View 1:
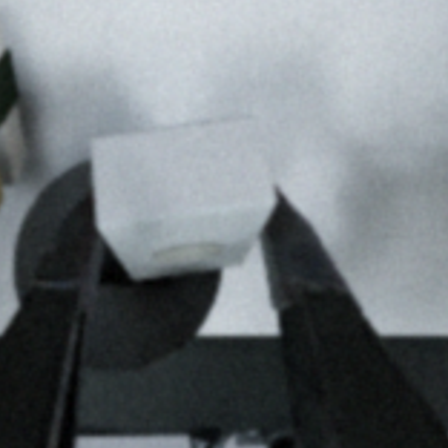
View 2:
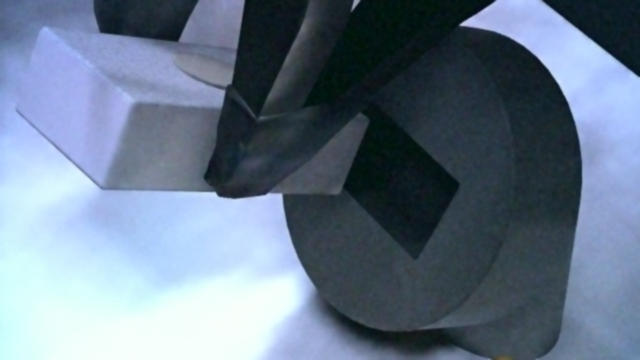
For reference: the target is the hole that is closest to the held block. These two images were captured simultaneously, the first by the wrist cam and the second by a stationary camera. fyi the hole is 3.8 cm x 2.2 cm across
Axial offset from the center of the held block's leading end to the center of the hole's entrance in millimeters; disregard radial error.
7.1 mm
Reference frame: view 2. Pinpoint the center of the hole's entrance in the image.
(388, 174)
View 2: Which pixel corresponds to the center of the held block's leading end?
(308, 122)
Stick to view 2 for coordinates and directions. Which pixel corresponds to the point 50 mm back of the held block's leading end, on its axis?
(144, 111)
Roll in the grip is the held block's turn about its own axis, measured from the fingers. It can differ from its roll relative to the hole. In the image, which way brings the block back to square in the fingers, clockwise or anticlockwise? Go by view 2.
clockwise
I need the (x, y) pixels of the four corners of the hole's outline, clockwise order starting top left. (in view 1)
(66, 219), (171, 218), (172, 284), (59, 284)
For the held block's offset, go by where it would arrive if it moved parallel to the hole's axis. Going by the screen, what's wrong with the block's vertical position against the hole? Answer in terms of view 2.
It's high
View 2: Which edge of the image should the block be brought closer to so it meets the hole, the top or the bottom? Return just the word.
bottom
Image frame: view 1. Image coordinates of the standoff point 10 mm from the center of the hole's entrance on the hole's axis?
(113, 244)
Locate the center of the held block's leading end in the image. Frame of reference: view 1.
(183, 241)
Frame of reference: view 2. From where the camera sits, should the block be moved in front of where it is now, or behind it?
in front
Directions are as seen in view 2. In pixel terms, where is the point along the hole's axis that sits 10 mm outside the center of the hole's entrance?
(358, 173)
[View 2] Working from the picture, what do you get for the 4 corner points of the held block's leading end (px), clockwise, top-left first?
(277, 52), (372, 119), (341, 196), (249, 125)
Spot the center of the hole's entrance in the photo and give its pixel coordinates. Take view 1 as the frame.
(117, 251)
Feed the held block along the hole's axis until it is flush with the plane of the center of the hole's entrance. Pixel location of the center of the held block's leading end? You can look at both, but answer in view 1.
(183, 246)
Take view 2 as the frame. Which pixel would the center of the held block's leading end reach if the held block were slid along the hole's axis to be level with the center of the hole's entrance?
(329, 124)
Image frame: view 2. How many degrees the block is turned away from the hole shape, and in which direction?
7° counterclockwise
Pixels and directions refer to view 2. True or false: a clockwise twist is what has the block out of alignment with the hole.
False
